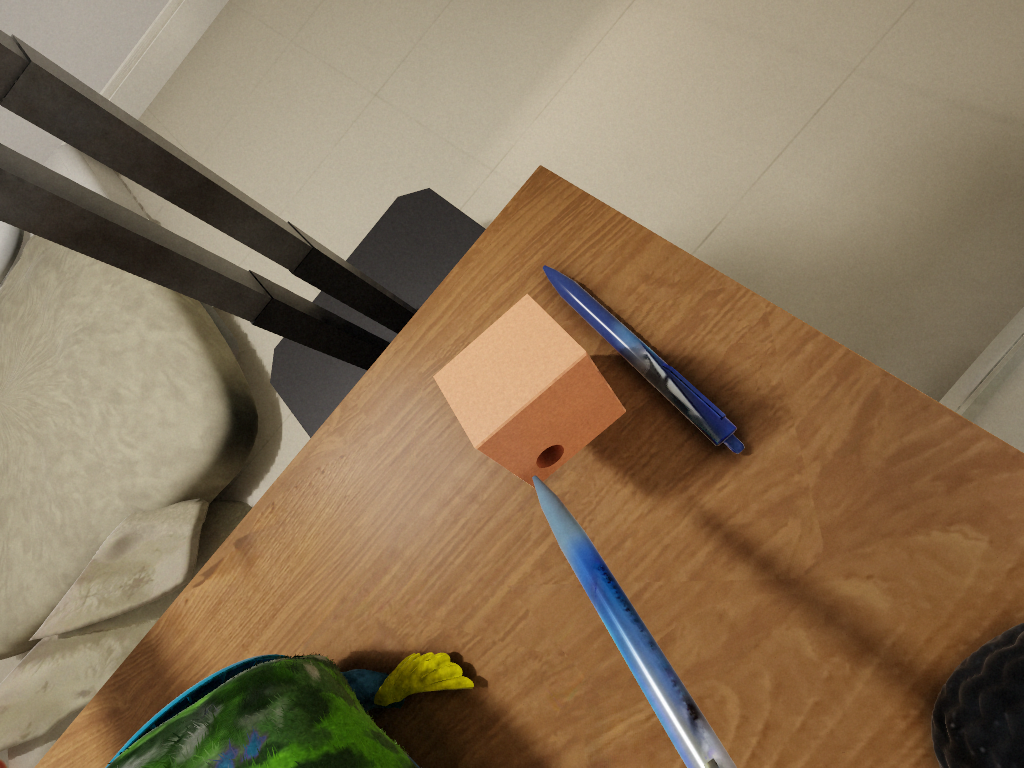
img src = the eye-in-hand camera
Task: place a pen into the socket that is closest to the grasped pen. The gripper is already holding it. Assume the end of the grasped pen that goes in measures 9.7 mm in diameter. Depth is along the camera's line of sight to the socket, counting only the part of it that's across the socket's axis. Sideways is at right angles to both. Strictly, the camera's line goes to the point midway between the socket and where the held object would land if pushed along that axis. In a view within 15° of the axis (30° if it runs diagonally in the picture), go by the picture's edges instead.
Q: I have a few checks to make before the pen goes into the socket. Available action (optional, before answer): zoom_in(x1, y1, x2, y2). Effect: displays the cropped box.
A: zoom_in(470, 410, 600, 540)
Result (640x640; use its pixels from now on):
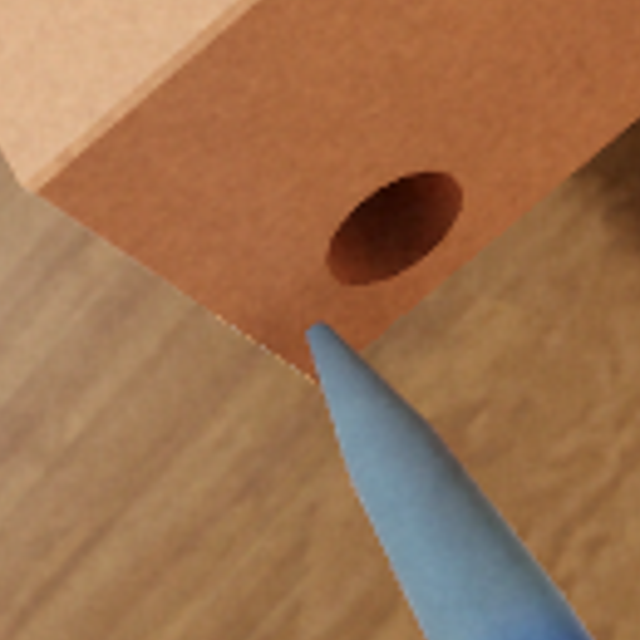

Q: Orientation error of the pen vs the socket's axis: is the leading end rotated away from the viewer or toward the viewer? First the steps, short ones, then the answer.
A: If it were straight, the pen would be seen about 60° from end-on
It's seen about 53° from end-on
Its back end leans 60 - 53 = 7° toward the viewer, so its leading end points away from the viewer
So: Away

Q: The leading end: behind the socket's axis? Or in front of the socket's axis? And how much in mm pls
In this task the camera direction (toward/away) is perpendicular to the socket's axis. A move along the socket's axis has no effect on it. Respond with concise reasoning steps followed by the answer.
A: Leading end at (318, 331), socket at (395, 229)
Gap along the axis ≈ 2.7 mm
Pushed straight in, it lands at (301, 306)
Its miss has a component of 8.5 px away from the viewer
Scale that way ≈ 6.73 px/mm
Offset = 8.5 / 6.73 = 1.3 mm
So: Behind, 1.3 mm

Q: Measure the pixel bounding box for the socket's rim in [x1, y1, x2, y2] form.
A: [326, 171, 462, 285]

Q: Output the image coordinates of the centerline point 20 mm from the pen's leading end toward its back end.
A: (439, 530)

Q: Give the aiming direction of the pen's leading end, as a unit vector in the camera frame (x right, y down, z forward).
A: [-0.39, -0.55, 0.74]

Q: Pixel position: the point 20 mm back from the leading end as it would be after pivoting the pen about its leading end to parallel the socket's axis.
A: (456, 539)

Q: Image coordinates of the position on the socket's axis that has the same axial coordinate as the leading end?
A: (413, 253)

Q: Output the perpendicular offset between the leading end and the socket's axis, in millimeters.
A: 9.4 mm
